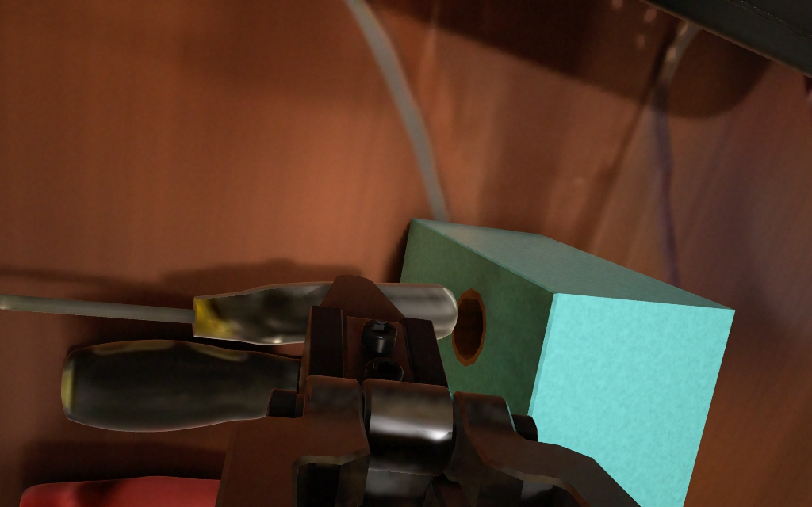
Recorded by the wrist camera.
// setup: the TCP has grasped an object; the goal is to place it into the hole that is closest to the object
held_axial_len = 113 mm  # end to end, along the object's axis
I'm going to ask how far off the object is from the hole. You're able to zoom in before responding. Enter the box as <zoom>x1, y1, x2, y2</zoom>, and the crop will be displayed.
<zoom>210, 140, 550, 480</zoom>
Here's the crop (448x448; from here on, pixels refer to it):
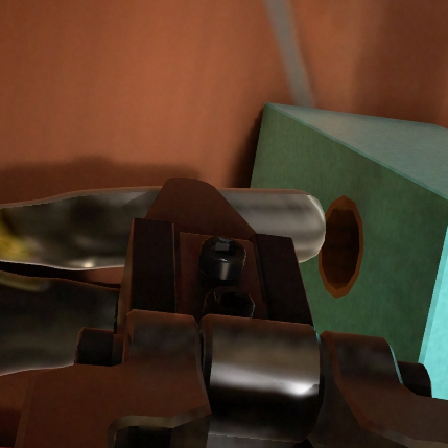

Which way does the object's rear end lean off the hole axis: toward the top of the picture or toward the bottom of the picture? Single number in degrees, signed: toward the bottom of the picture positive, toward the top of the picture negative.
3

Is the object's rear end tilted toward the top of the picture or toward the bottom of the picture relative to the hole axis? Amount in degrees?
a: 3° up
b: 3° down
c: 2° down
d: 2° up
b
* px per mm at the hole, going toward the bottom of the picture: 5.6

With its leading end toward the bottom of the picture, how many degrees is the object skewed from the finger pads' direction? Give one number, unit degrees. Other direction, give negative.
1

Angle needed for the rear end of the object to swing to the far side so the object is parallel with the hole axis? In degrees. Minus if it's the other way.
2
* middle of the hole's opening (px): [339, 246]
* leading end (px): [315, 226]
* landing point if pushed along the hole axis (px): [352, 229]

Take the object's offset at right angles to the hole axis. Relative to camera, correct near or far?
Far

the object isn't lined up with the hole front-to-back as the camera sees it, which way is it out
forward, toward the camera

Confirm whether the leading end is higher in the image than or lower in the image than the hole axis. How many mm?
higher, 3.1 mm

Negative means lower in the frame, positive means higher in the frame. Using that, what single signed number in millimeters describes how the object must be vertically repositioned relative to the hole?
-3.1 mm
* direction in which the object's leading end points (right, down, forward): [0.92, 0.04, 0.39]
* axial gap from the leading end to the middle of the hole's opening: 7.1 mm
